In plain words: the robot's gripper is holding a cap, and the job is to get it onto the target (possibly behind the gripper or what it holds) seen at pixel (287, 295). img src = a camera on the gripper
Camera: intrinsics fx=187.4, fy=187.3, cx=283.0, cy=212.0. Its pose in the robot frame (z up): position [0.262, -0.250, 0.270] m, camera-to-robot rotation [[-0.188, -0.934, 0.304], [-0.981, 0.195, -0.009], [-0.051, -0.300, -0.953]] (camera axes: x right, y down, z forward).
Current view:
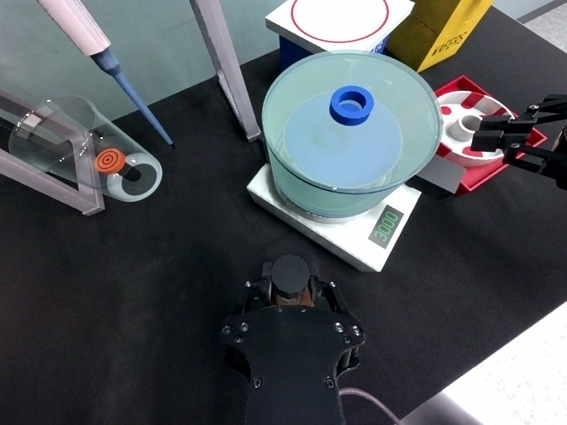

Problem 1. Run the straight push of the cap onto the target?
Not yet. Swing the cap's rear end 3 deg left and 20 deg toward the bottom of the picture, pivoting on its leading end. Shift the cap 2.8 mm left and 15.1 mm toward the bottom of the picture. Then guide it straight on.
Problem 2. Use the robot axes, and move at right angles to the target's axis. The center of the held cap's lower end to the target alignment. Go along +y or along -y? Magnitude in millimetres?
+y, 5.6 mm
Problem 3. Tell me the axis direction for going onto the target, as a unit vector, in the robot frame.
[0.00, 0.00, -1.00]
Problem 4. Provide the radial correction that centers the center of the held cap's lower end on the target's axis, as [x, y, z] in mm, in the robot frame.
[-14.3, 5.6, 0.0]
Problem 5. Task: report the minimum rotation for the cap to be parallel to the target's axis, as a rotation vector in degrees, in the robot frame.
[-6, -20, 0]
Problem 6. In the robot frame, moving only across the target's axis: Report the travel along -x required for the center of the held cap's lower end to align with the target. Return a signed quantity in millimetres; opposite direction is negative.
14.3
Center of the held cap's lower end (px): (289, 280)
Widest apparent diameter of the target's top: 26 px
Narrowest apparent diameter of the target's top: 24 px
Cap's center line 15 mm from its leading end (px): (290, 275)
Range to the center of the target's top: 20.9 cm
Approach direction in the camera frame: [0.05, 0.30, 0.95]
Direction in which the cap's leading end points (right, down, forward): [0.00, 0.61, 0.79]
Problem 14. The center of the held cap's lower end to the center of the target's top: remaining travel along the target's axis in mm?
Unclear when looking along the axis: about 1 to 23 mm. A look from the side would help.
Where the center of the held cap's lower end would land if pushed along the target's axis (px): (289, 280)
